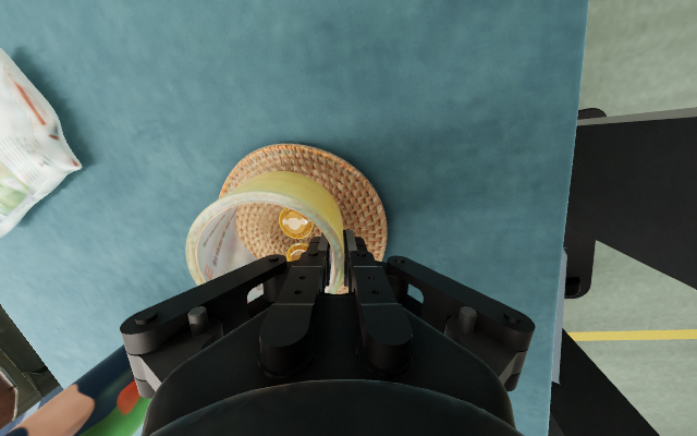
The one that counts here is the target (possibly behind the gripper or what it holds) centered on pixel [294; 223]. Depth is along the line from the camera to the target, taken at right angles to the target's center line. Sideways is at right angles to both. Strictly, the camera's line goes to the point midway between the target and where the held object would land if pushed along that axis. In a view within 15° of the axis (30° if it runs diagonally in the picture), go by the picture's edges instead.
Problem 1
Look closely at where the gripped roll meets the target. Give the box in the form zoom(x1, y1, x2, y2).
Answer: zoom(160, 150, 350, 340)
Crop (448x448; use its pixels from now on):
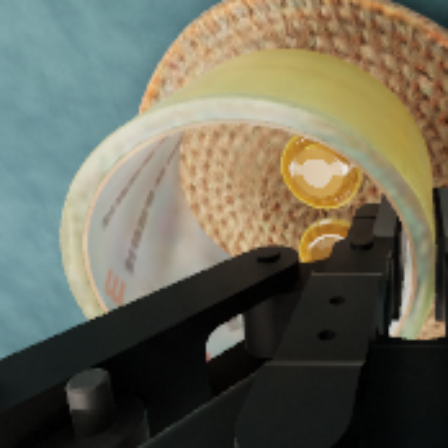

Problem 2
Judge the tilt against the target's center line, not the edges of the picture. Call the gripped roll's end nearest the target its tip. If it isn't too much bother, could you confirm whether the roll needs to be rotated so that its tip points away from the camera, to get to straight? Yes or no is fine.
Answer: No

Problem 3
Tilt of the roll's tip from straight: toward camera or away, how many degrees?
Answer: Away, 8°

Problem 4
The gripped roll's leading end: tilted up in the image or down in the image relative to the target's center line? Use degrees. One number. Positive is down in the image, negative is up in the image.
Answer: -11

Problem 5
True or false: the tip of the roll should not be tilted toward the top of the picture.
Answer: True
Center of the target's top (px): (317, 173)
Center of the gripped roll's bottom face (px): (298, 181)
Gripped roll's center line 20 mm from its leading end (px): (285, 210)
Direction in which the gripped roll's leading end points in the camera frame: [-0.05, -0.39, 0.92]
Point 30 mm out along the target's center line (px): (276, 207)
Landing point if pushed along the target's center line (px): (311, 171)
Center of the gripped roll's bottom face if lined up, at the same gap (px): (304, 184)
